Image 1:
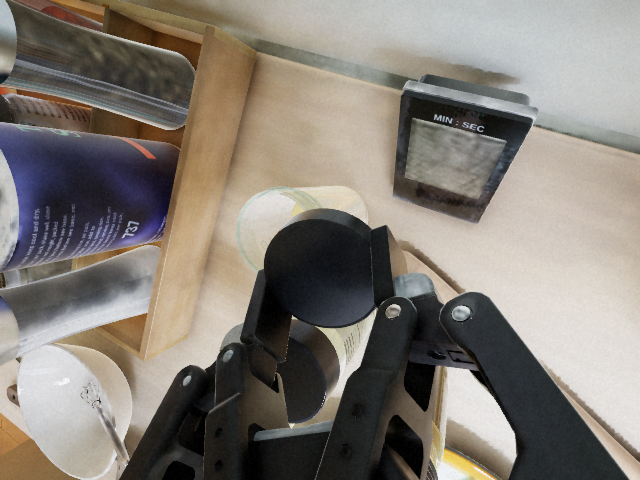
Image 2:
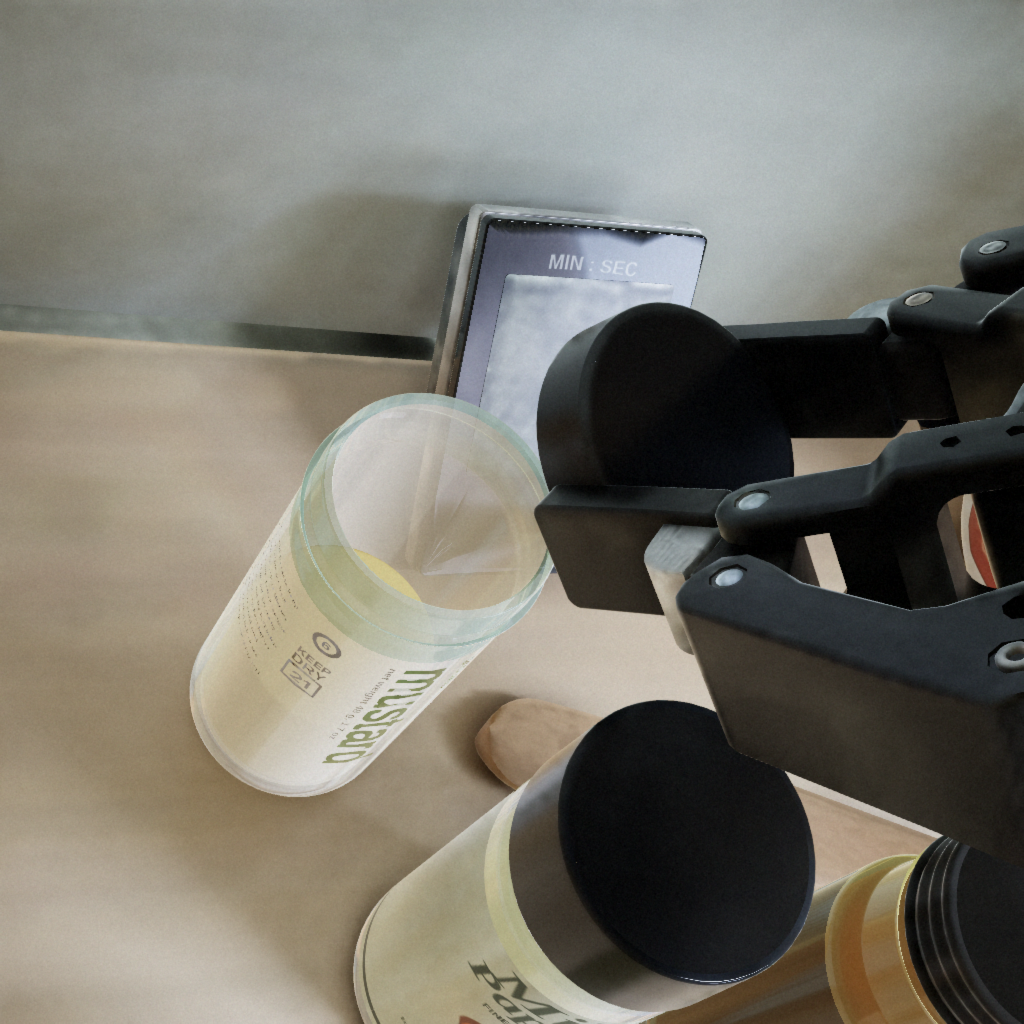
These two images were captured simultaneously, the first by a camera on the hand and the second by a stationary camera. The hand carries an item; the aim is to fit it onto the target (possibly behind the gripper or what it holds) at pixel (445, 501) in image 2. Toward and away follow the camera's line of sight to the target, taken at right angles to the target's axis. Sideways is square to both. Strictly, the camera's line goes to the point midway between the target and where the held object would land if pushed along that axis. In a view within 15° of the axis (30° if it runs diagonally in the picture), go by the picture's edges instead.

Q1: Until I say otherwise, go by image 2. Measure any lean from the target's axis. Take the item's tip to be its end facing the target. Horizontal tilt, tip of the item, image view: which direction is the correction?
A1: Right
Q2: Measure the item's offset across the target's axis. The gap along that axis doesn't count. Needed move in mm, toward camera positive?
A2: 27.5 mm
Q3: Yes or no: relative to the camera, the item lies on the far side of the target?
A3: Yes
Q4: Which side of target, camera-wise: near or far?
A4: Far.
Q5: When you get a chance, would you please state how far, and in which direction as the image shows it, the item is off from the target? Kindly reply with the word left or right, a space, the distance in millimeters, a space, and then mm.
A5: right 21.9 mm
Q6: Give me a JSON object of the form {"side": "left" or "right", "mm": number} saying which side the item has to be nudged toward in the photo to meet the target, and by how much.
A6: {"side": "left", "mm": 21.9}
